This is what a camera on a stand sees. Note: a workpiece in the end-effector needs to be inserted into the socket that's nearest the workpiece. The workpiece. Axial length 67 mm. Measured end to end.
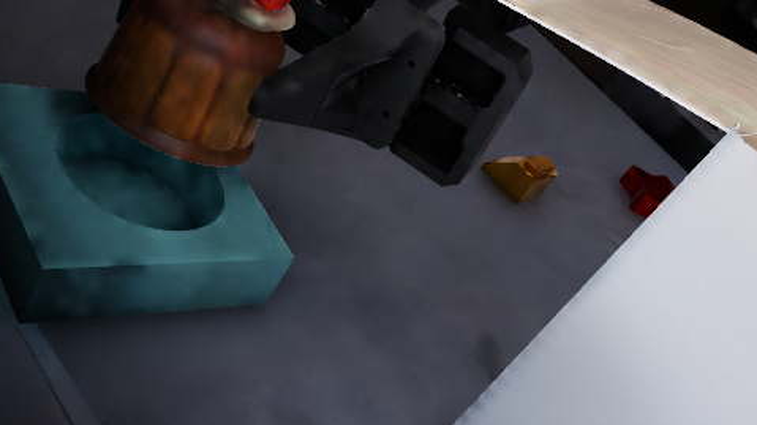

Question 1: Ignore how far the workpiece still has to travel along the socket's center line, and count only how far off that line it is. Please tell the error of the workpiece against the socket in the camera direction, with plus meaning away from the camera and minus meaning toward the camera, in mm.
+5.1 mm
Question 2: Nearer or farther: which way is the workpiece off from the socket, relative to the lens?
Farther
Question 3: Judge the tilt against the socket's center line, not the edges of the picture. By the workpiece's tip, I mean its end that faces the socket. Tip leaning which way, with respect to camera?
Toward the camera.
